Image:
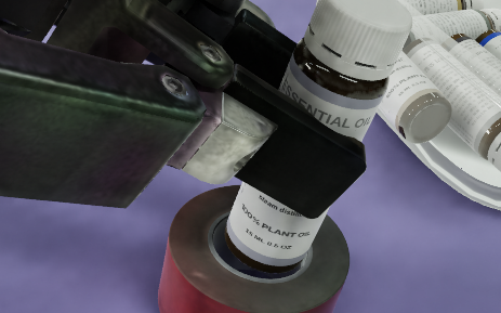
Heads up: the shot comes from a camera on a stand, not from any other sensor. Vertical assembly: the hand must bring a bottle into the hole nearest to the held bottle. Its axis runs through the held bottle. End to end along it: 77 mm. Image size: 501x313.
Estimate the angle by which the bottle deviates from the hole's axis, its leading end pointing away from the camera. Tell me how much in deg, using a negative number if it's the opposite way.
-1.5

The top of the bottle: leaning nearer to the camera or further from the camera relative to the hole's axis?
further

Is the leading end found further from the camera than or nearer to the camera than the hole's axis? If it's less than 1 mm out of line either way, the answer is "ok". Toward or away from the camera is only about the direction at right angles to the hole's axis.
nearer

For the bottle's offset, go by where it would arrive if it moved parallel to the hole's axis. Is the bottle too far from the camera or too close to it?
Too close to the camera, by 2.2 mm.

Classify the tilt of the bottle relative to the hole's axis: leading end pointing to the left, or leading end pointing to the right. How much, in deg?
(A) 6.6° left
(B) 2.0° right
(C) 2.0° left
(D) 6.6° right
A

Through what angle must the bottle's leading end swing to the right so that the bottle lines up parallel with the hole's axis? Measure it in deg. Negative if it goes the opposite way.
6.6

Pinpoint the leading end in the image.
(264, 244)

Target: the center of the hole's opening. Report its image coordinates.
(260, 243)

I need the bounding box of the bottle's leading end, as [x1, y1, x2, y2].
[223, 215, 303, 275]

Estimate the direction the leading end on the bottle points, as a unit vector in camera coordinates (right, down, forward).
[-0.36, 0.73, 0.58]

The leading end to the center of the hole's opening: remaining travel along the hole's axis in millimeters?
2.2 mm

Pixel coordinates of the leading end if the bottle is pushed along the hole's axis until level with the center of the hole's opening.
(262, 249)
